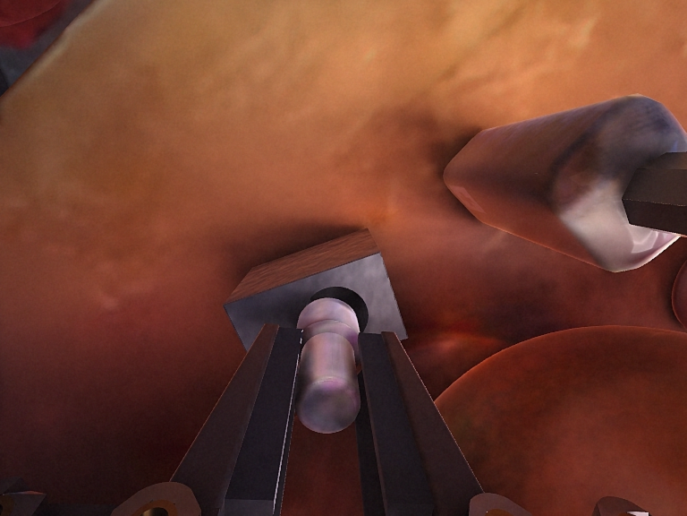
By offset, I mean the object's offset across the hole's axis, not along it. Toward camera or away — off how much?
0.7 mm away from the camera.
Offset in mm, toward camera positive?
-0.7 mm
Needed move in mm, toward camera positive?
0.7 mm
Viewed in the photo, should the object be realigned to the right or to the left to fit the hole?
Right
